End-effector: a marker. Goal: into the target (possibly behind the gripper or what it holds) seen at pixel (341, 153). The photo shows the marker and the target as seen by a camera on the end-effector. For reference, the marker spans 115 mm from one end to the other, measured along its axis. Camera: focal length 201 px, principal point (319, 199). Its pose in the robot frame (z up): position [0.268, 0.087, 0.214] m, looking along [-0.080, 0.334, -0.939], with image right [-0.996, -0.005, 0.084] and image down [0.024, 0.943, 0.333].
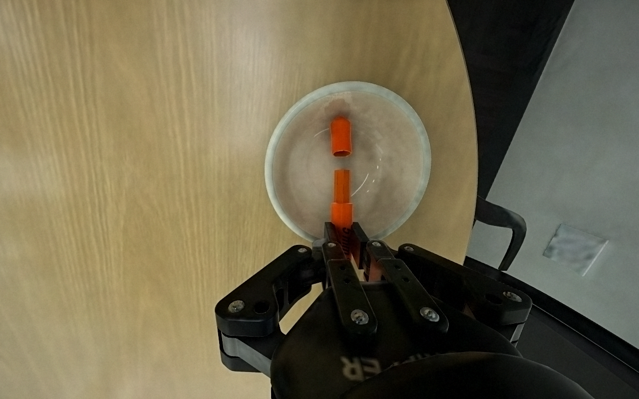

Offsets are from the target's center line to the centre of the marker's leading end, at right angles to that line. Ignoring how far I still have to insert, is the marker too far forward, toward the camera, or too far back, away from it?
It's too far forward.

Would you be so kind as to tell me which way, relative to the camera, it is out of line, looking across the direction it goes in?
Toward the camera

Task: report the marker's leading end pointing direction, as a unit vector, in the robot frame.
[-0.03, -0.96, -0.29]

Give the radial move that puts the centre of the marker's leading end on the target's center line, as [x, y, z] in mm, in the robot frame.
[-2.0, 4.3, -8.7]

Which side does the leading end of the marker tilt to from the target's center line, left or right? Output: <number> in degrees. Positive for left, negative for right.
-4

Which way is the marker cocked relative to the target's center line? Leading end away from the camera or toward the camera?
Toward

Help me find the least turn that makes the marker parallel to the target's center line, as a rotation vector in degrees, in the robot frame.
[10, -1, 2]
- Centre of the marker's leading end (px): (342, 170)
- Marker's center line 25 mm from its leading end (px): (342, 200)
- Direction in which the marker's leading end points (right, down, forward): [0.01, -1.00, -0.05]
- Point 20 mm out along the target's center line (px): (342, 176)
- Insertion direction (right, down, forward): [-0.03, -0.99, 0.12]
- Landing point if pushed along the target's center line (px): (341, 149)
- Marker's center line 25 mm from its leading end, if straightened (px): (344, 200)
